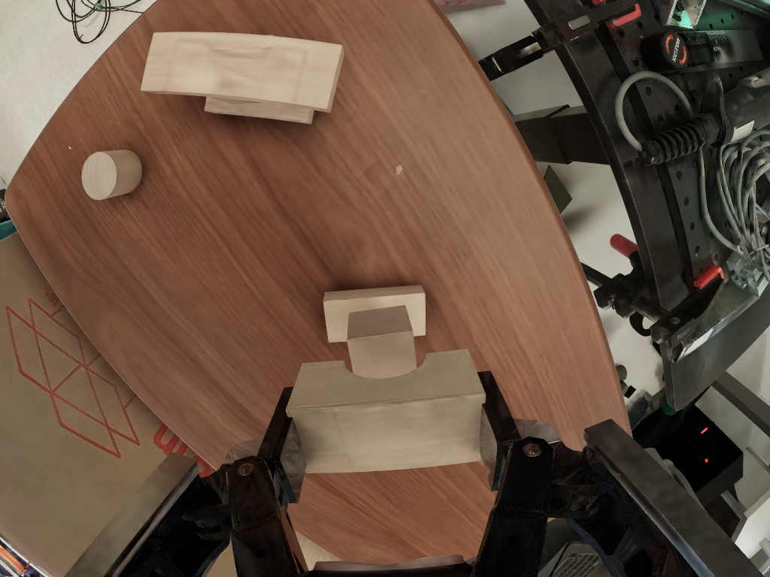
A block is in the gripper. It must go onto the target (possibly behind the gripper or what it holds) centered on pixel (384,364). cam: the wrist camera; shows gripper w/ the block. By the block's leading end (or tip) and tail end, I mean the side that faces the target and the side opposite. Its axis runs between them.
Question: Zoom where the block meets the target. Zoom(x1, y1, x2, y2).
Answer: zoom(290, 250, 510, 470)
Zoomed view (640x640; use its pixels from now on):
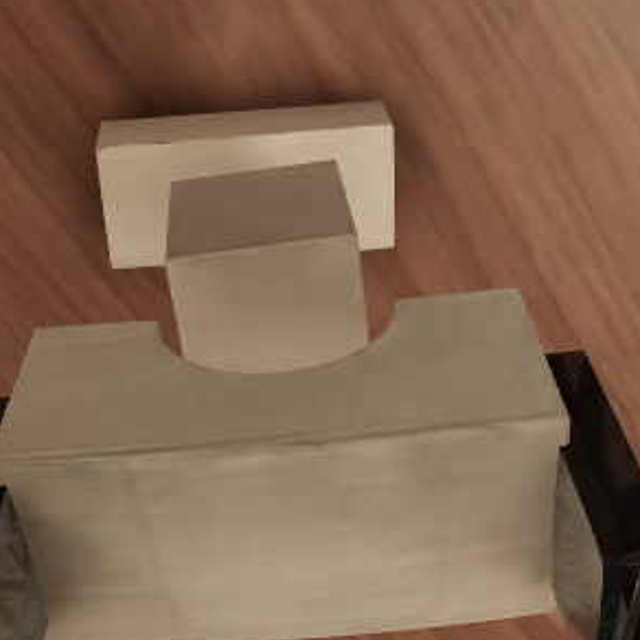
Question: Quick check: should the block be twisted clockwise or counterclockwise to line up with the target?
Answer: counterclockwise
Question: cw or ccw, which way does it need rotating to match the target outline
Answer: ccw
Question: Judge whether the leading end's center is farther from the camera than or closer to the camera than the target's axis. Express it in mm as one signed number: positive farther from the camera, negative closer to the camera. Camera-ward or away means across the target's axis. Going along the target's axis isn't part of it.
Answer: -5.1
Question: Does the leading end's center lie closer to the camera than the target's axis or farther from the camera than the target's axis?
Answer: closer
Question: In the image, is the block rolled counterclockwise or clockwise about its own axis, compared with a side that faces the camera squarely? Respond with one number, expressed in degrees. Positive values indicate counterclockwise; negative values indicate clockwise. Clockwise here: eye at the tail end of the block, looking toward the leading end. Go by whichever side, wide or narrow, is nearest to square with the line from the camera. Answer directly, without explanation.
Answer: 4
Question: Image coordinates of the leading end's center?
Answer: [284, 404]
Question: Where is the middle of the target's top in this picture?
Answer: [273, 332]
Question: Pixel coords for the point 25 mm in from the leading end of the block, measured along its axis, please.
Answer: [287, 529]
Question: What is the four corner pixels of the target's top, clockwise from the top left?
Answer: [161, 259], [360, 232], [376, 397], [194, 422]
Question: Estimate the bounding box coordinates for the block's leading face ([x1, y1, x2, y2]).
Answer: [34, 284, 517, 501]
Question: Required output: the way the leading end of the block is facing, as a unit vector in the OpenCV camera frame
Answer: [0.00, -0.33, 0.94]
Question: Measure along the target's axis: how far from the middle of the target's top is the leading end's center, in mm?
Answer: 26.1 mm
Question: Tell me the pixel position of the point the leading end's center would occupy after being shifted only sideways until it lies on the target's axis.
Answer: [285, 435]
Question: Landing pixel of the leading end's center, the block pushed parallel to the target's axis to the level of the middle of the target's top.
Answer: [273, 303]
